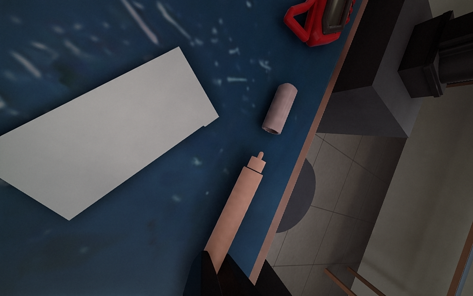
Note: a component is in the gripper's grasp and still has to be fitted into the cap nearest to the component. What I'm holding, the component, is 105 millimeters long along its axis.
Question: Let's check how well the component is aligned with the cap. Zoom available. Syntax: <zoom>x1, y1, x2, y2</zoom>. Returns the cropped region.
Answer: <zoom>210, 90, 330, 210</zoom>
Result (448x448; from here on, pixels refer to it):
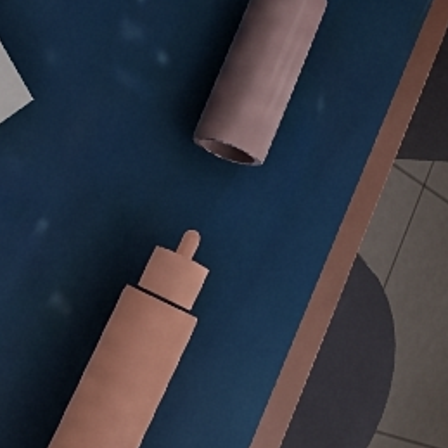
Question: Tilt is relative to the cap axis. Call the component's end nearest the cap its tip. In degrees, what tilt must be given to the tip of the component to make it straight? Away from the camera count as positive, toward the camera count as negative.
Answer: -4°
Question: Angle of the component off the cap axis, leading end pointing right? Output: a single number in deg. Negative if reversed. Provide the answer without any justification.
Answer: 3
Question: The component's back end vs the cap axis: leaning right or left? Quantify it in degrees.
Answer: Left, 3°
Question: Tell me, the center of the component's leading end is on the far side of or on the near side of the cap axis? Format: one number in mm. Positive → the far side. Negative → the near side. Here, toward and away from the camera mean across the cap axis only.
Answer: -4.1
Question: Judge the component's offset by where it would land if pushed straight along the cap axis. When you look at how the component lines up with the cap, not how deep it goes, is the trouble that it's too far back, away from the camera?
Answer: No
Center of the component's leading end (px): (195, 230)
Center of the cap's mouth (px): (226, 151)
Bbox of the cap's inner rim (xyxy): [199, 139, 254, 163]
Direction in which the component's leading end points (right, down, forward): [0.44, -0.89, 0.09]
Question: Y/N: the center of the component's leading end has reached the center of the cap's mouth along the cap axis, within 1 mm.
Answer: No
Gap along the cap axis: 14.5 mm
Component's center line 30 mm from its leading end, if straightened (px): (121, 409)
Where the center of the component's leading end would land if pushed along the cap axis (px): (229, 146)
